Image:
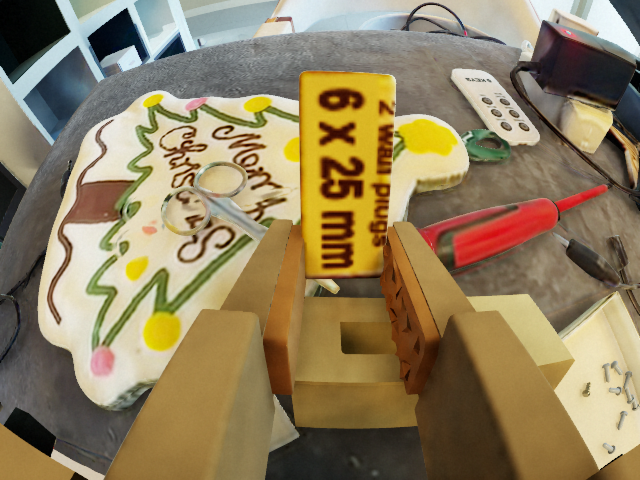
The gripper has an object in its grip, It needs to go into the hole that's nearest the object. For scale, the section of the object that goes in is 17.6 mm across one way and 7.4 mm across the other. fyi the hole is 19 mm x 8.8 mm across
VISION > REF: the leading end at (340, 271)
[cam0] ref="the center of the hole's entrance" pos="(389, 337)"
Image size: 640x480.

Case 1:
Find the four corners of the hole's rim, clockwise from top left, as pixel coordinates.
(340, 321), (431, 321), (441, 352), (340, 354)
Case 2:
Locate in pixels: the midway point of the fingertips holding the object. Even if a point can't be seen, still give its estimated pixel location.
(342, 248)
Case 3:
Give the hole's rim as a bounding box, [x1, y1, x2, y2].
[340, 321, 441, 354]
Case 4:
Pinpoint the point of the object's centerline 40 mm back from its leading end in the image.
(347, 79)
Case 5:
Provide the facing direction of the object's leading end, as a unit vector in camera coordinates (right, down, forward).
[-0.01, 0.90, 0.43]
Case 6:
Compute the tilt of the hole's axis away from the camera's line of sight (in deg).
46°
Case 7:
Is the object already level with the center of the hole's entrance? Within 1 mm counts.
No
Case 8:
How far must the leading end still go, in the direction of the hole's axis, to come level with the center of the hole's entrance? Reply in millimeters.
4.9 mm
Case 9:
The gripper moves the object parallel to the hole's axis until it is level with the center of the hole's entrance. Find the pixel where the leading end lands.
(340, 290)
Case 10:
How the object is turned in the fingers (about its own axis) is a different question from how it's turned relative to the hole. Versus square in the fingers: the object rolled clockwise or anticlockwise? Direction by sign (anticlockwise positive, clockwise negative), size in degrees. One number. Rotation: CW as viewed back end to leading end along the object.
4
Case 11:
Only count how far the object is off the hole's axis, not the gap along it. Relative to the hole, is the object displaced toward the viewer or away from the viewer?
Away from the viewer
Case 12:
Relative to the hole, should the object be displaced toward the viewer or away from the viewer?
Toward the viewer
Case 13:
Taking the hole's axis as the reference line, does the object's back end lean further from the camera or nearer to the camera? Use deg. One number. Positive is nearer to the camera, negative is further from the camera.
-1
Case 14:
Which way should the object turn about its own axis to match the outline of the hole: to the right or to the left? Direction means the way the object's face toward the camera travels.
Left
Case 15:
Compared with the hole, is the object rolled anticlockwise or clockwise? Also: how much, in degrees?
Anticlockwise, 5°
